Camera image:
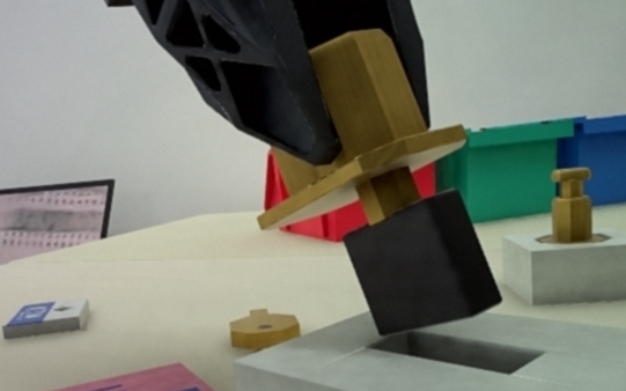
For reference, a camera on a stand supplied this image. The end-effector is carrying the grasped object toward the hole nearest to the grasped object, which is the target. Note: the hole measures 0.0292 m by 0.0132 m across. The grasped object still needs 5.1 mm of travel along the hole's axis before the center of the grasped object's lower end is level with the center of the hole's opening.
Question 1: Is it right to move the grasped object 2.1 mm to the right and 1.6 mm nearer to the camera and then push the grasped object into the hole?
No. Tilt the grasped object's top 18 deg to the right and 8 deg nearer to the camera, pivoting on its leading end. Roll it 9 deg anticlockwise, as seen from its top. Then make that move, and guide it straight in.

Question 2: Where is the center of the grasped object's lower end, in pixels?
(438, 321)

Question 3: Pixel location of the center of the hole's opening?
(451, 349)

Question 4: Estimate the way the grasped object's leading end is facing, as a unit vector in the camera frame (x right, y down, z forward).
[0.35, 0.93, -0.06]

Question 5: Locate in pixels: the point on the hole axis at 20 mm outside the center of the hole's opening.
(446, 247)

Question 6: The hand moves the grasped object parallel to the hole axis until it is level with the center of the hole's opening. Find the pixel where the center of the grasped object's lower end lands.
(439, 346)

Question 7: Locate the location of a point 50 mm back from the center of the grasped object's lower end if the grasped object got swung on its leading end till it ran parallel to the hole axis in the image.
(424, 58)

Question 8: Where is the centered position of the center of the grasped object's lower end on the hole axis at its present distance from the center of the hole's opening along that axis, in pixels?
(449, 323)
